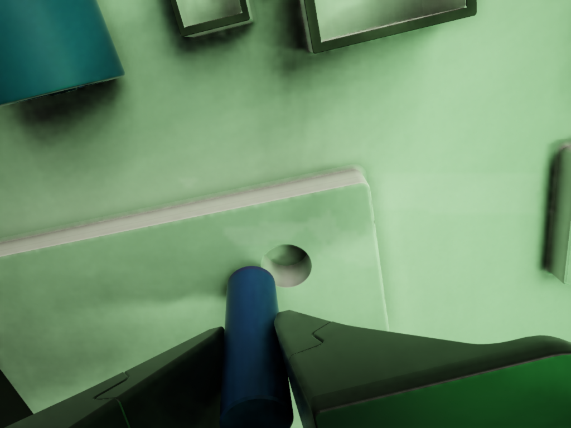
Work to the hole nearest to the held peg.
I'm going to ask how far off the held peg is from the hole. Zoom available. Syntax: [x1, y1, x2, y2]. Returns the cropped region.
[90, 148, 370, 428]
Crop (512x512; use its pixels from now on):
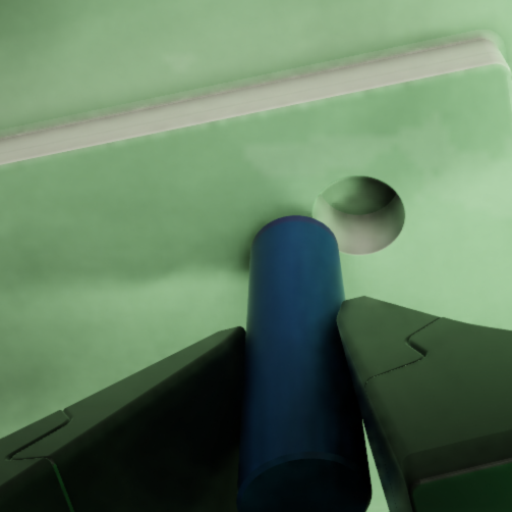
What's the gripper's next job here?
Swing the held peg's back end 6.0° left, pivoting on its leading end. Move the held peg 11 mm right and 7 mm to the near side. Then guide it straight in.
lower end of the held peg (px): [294, 250]
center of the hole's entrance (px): [358, 216]
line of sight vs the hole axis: 32.9°
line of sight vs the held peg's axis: 35.9°
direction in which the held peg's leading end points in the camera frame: [-0.10, -0.42, 0.90]
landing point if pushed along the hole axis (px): [295, 243]
